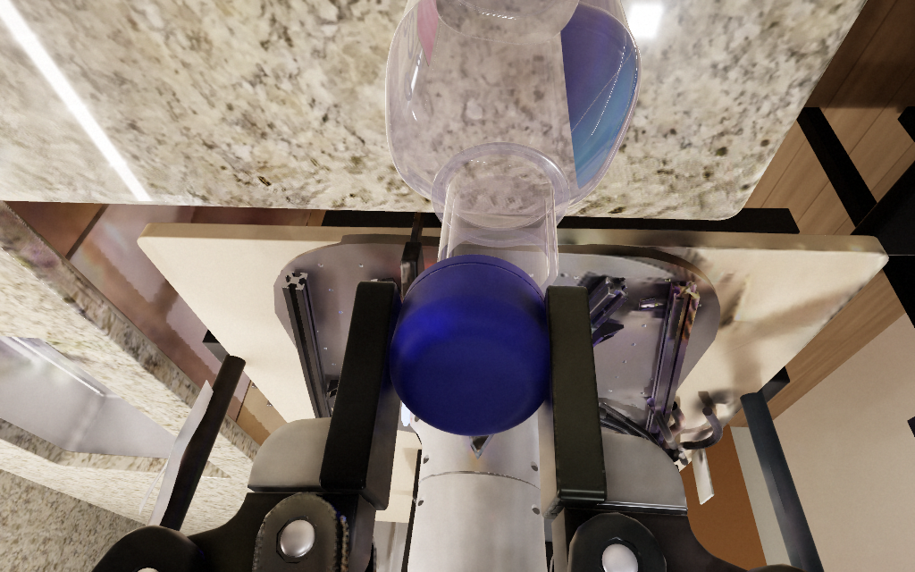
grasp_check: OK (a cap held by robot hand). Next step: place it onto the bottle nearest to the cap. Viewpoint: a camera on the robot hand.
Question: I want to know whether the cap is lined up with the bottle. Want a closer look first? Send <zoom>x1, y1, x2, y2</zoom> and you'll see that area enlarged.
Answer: <zoom>290, 200, 630, 540</zoom>
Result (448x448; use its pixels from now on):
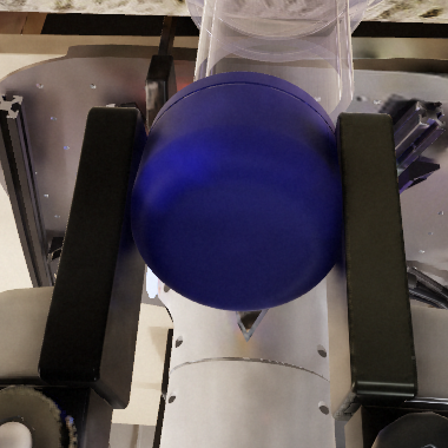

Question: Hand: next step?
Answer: Tilt the cap's back end 26° away from the camera, pivoting on its leading end. Move the cap 4.2 mm right and 6.1 mm towards the camera. Then guide it straight on.

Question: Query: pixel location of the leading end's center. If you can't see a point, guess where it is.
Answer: [243, 159]

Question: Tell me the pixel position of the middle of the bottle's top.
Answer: [272, 91]

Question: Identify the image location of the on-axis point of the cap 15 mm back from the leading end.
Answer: [238, 216]

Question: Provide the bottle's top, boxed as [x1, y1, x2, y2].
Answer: [194, 35, 355, 137]

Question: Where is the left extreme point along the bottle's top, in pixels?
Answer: [192, 87]

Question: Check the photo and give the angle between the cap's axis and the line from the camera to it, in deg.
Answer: 32

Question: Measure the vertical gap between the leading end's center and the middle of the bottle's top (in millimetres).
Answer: 9.0

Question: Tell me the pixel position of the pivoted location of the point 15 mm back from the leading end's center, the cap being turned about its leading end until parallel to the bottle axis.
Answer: [237, 247]

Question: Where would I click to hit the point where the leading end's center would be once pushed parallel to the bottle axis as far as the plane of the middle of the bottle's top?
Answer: [246, 113]
